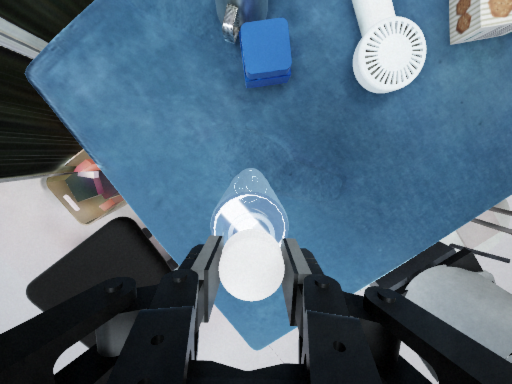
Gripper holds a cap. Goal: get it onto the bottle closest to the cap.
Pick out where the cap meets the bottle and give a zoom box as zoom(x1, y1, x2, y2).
zoom(180, 190, 320, 330)
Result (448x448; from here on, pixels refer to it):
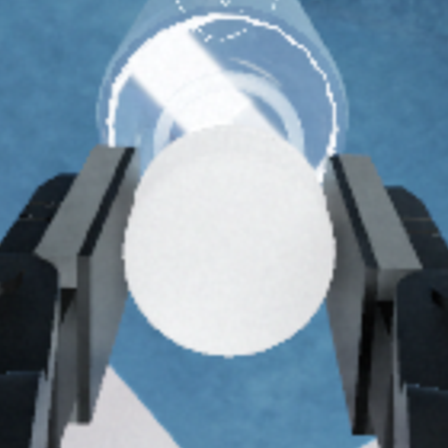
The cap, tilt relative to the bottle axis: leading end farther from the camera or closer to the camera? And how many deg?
farther, 5°
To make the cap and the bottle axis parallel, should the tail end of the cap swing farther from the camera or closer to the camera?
farther
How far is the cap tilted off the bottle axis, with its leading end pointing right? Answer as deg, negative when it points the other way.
0
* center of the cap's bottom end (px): [229, 218]
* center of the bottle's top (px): [228, 148]
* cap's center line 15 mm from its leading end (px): [229, 259]
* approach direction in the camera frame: [-0.01, -0.18, 0.98]
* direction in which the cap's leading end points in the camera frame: [-0.02, -0.10, 1.00]
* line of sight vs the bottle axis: 22°
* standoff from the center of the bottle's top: 31 mm
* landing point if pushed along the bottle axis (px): [230, 148]
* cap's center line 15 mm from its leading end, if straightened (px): [229, 267]
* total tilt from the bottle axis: 5°
